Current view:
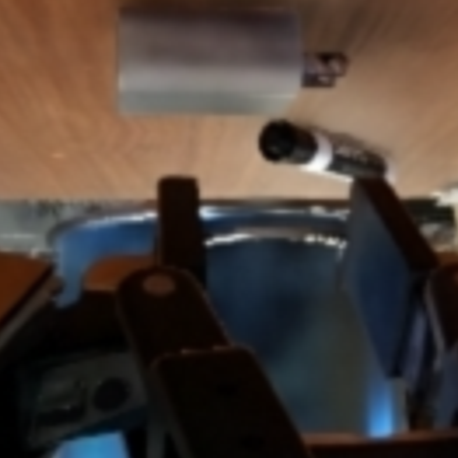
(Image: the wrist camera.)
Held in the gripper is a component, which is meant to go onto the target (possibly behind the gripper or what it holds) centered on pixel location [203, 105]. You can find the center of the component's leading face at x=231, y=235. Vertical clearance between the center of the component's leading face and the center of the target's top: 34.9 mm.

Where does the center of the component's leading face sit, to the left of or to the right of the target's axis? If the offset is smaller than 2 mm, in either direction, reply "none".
Right
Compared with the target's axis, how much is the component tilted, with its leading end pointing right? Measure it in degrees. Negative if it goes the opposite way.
-1
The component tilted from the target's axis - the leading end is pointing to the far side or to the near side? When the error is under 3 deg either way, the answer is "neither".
Far side
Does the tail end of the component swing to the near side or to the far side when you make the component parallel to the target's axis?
Far side
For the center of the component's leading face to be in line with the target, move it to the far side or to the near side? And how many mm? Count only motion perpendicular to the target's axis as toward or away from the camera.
Hard to tell from this view: somewhere between 10.0 mm to the near side and 8.0 mm to the far side. A closer look or another angle would help.
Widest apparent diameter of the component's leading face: 372 px
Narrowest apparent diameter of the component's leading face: 65 px
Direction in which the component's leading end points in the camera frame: [0.00, -0.96, 0.28]
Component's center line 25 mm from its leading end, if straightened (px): x=231, y=330
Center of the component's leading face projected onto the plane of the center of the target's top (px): x=229, y=105
